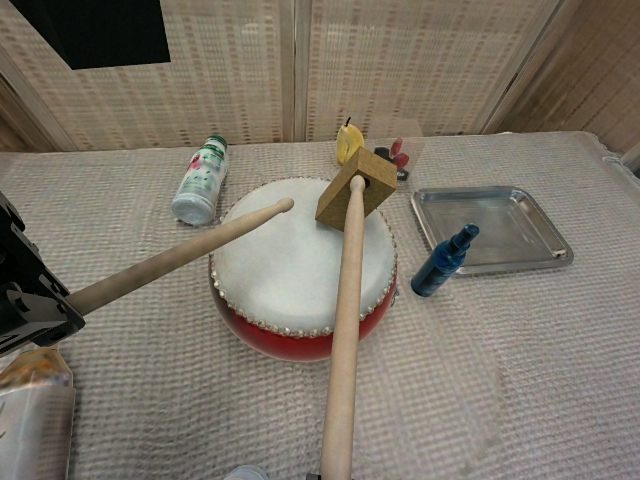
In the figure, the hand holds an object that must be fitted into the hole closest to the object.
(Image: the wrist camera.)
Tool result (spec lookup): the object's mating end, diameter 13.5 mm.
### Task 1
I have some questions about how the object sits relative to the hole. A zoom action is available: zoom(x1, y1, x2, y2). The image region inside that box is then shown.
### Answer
zoom(290, 130, 390, 230)
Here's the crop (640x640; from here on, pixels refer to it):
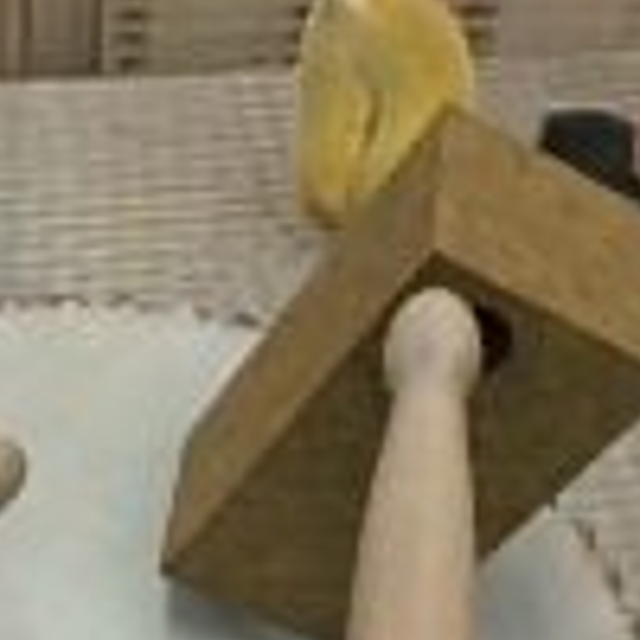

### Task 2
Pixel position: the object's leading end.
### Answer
(436, 302)

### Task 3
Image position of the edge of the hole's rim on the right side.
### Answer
(513, 344)

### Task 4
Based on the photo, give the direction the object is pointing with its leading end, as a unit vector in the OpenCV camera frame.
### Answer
[0.13, -0.81, 0.57]

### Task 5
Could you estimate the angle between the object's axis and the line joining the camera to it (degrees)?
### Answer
42 degrees

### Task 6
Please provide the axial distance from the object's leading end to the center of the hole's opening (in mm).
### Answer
0.7 mm

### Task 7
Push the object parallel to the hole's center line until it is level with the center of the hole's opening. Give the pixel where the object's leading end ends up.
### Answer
(436, 299)

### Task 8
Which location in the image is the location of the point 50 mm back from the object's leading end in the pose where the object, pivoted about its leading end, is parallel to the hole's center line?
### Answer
(413, 569)

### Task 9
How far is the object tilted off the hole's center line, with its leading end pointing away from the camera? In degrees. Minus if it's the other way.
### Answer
0

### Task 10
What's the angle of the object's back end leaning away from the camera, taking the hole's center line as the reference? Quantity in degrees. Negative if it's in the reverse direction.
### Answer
0

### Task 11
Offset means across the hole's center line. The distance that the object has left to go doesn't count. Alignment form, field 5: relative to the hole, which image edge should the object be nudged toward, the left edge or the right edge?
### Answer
Right edge

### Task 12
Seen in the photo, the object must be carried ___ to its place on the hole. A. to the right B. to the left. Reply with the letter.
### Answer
A

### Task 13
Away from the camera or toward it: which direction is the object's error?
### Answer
Toward the camera.

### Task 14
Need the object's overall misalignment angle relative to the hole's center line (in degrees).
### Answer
1 degree
